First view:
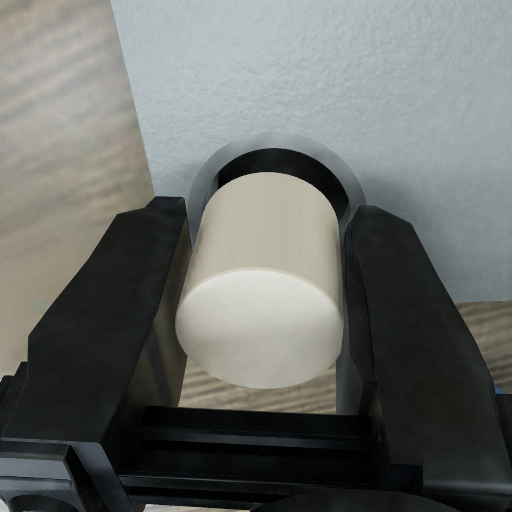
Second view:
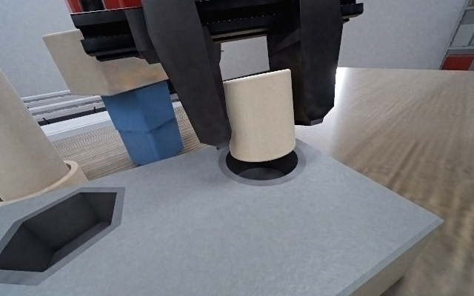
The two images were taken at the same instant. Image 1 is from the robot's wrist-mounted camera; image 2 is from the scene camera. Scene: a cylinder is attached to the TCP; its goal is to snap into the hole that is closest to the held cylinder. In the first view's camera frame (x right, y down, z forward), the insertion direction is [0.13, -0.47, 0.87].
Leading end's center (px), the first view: (269,230)
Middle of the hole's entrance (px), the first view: (275,220)
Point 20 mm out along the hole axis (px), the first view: (264,266)
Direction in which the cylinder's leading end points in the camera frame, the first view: [0.08, -0.62, 0.78]
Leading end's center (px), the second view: (262,147)
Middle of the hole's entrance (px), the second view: (260,156)
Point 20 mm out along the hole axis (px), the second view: (259,115)
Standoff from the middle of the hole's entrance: 4.7 mm
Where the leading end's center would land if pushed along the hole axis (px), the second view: (262,156)
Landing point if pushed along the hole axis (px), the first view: (271,221)
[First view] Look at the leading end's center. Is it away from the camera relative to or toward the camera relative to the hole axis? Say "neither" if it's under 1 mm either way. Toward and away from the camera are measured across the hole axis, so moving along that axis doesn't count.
neither
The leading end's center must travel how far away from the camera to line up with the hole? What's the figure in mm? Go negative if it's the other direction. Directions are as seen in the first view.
-0.3
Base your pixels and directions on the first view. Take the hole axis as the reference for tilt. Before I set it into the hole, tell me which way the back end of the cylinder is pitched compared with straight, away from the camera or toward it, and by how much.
Away from the camera by 9°
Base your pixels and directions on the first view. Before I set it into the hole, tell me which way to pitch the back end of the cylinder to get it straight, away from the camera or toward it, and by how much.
Toward the camera by 9°
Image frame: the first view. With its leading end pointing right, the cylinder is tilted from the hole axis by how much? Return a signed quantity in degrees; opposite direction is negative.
-5
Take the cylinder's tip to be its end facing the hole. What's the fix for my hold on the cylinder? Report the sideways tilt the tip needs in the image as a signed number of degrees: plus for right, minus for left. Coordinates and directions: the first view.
5°
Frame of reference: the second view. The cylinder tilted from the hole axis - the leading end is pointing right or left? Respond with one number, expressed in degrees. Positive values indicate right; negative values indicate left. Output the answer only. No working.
7
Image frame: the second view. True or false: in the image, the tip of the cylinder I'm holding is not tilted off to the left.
True
